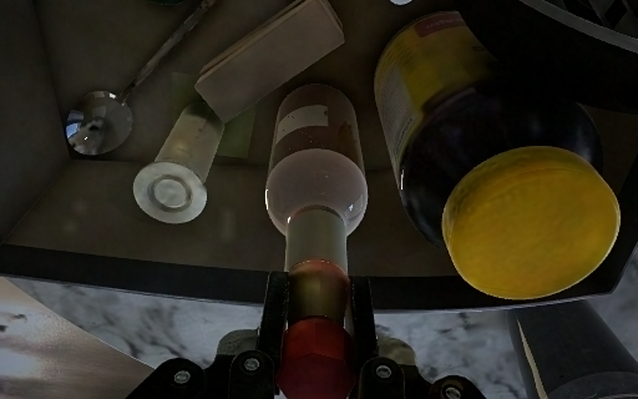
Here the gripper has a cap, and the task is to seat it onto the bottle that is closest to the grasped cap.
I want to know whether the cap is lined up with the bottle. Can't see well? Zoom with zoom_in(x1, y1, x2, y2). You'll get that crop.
zoom_in(260, 260, 390, 390)
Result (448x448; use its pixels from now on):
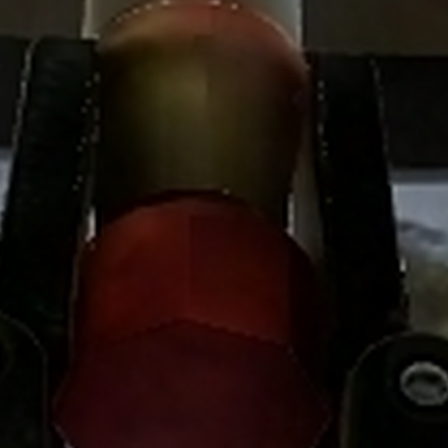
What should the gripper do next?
Tilt the cap's rear end 4° away from the viewer, pivoting on its leading end. Then guide it straight on.
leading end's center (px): (193, 296)
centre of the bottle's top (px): (191, 257)
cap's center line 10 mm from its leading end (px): (192, 379)
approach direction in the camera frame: [0.00, -0.54, 0.84]
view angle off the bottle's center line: 47°
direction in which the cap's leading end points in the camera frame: [0.01, -0.48, 0.88]
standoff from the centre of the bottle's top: 5.0 mm
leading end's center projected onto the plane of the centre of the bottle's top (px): (193, 256)
